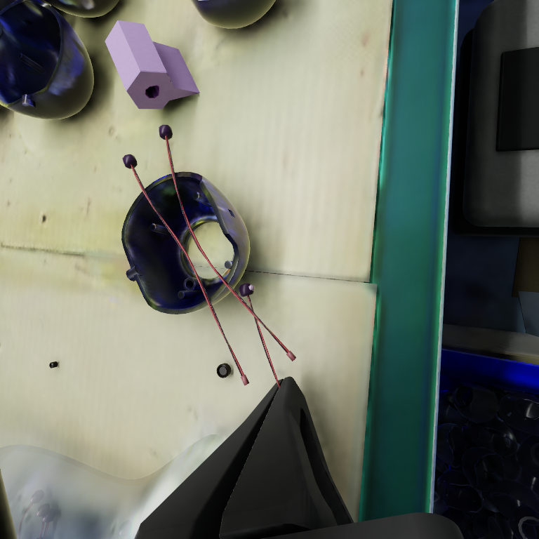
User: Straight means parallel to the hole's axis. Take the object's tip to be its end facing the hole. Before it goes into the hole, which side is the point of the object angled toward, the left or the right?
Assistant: It's angled toward the right.

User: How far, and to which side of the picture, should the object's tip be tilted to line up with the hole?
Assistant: 6° to the left

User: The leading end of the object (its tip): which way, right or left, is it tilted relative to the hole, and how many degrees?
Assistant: Right, 6°

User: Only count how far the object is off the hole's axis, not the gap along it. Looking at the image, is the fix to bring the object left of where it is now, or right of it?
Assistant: The fix is to bring it left.

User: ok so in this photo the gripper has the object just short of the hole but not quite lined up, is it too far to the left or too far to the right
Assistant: too far to the right

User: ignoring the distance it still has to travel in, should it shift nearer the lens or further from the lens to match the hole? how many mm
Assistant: further from the lens, 4 mm

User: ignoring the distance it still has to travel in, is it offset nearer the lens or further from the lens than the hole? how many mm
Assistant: nearer the lens, 4 mm
